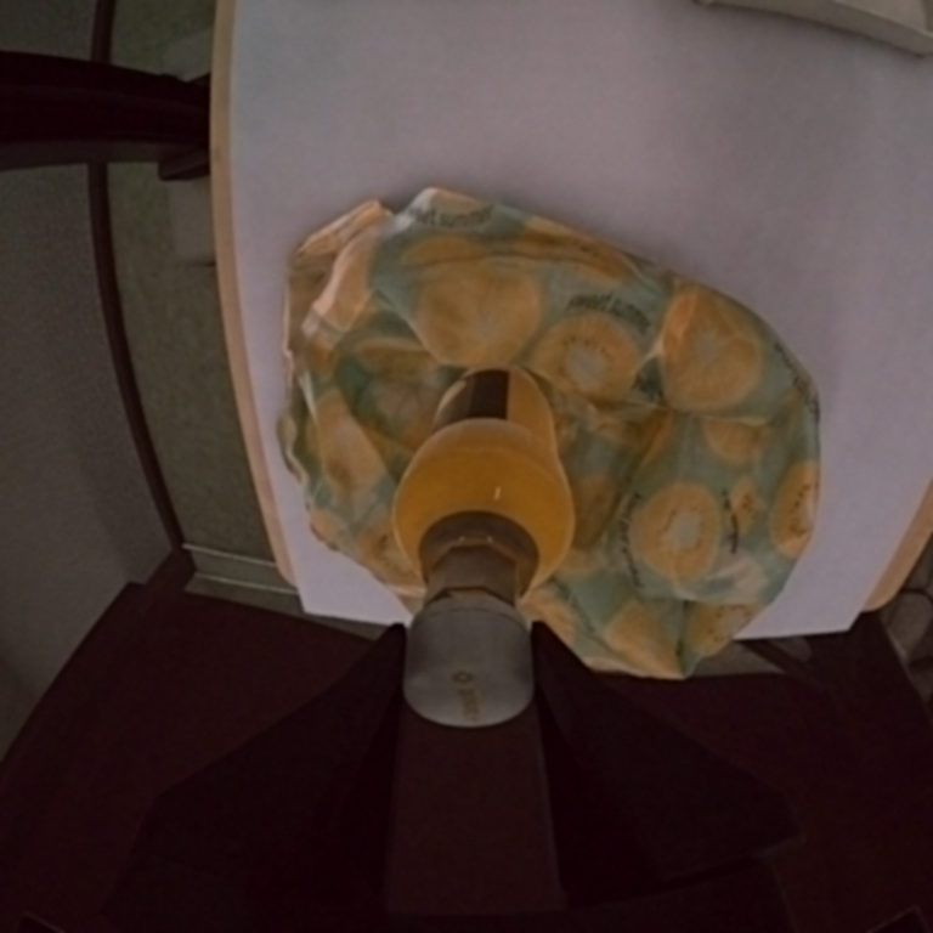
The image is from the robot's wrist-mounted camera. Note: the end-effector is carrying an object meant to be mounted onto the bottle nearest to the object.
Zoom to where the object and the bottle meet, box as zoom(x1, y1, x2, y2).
zoom(380, 510, 570, 700)
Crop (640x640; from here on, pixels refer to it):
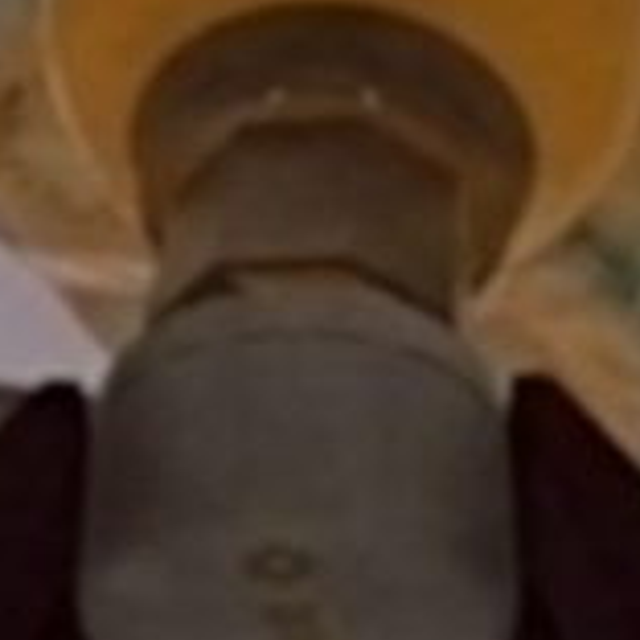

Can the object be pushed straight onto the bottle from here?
No. Tilt the object's back end 5 degrees left, pivoting on its leading end. Shift the object 1.7 mm towards the camera. Then guide it straight on.

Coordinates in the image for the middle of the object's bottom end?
[299, 423]

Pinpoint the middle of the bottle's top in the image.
[306, 367]

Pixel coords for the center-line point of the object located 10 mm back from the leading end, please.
[298, 530]

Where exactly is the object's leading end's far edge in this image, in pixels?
[284, 536]

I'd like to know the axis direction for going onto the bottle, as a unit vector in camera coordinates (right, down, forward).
[0.10, -0.50, 0.86]

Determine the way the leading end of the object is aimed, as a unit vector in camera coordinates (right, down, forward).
[0.01, -0.52, 0.86]

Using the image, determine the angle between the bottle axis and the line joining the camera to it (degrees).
49

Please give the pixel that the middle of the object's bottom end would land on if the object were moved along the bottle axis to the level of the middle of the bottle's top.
[305, 381]

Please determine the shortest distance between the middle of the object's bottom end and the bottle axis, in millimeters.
1.7
